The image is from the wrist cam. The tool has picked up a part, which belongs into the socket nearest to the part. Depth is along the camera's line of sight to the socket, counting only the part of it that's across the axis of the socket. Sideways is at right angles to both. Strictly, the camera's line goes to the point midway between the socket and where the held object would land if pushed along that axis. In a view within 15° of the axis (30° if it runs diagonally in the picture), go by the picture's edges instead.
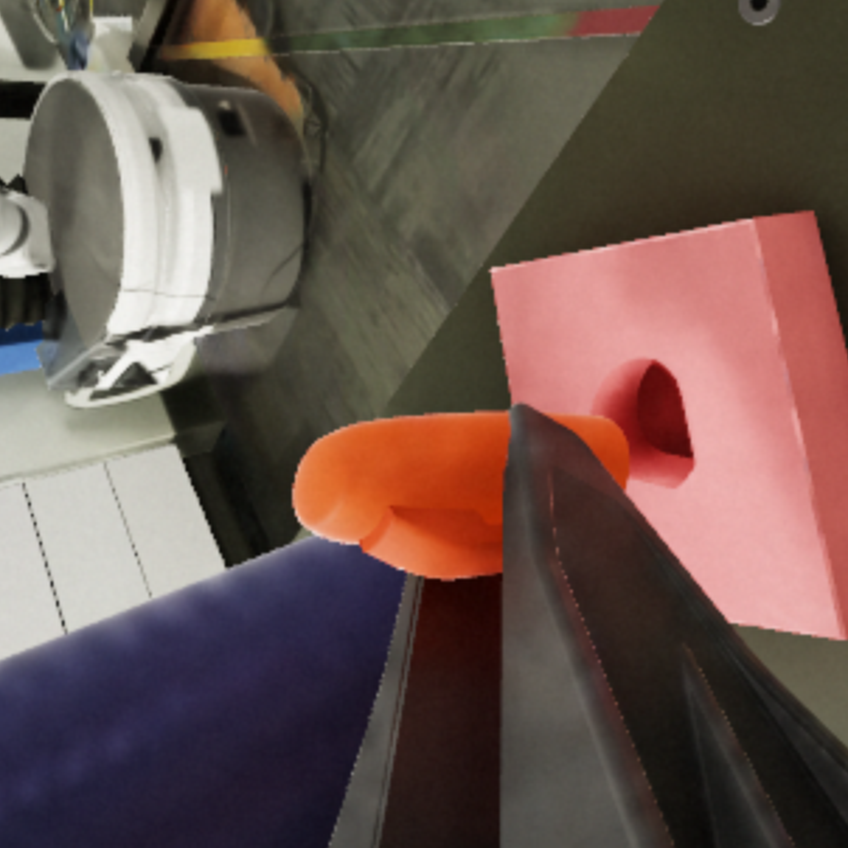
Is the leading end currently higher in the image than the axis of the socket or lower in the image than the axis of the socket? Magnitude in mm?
5.6 mm lower
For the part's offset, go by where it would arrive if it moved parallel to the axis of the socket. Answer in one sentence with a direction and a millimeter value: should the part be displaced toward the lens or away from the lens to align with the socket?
It should be displaced 1.8 mm away from the lens.
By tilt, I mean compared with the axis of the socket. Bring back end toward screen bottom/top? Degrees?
Toward screen bottom, 15°
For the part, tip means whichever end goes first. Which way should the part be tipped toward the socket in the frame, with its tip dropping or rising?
rising
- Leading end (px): (585, 484)
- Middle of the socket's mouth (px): (638, 422)
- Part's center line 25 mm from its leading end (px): (471, 485)
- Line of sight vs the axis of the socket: 37°
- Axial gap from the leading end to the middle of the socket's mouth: 22.1 mm
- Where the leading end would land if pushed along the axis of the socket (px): (658, 449)
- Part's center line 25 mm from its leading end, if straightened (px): (477, 536)
